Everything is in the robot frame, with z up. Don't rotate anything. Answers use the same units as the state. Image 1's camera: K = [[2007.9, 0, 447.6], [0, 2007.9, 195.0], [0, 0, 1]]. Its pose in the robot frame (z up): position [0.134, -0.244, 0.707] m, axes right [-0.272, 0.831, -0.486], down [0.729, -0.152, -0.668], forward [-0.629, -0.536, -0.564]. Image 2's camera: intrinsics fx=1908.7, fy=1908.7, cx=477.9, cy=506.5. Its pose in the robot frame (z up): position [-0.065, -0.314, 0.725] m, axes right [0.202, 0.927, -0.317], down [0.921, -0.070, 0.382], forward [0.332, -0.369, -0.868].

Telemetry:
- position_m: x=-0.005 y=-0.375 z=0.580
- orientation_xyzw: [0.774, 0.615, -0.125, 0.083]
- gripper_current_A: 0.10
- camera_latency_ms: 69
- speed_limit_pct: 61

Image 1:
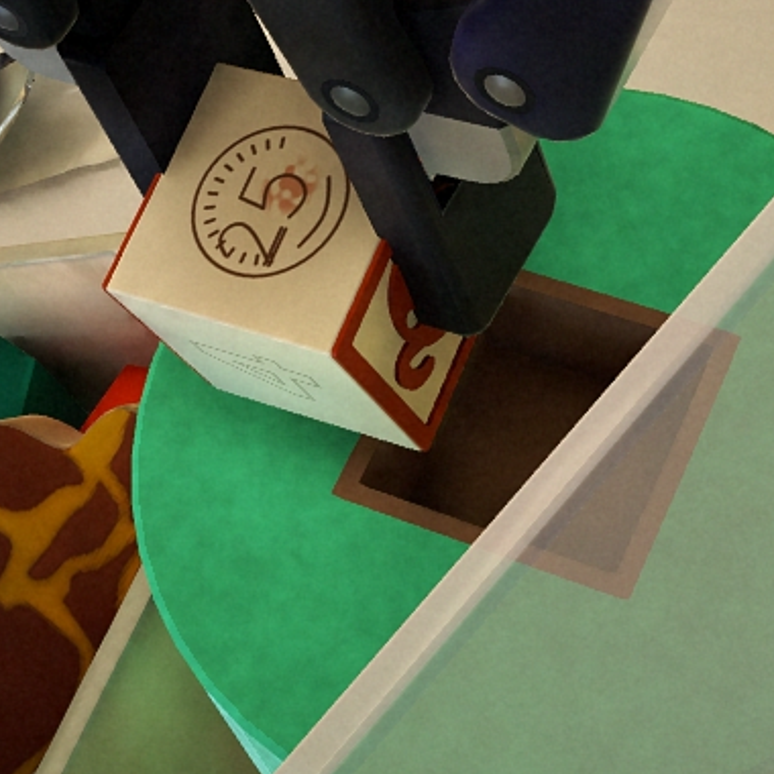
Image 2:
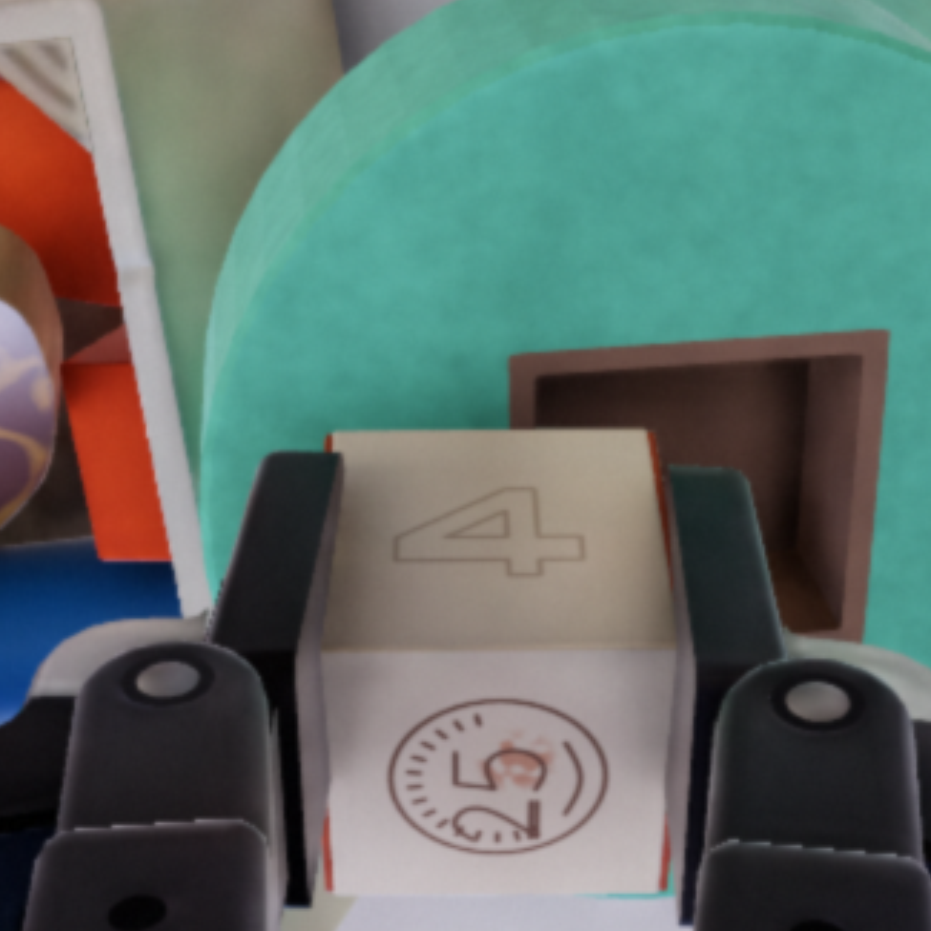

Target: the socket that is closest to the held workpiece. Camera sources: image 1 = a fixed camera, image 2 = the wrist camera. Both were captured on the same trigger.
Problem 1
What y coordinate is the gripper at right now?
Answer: -0.375 m
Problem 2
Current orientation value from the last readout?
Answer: [0.774, 0.615, -0.125, 0.083]
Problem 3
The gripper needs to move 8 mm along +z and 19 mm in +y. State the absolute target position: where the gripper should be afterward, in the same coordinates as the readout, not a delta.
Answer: x=-0.005 y=-0.356 z=0.588
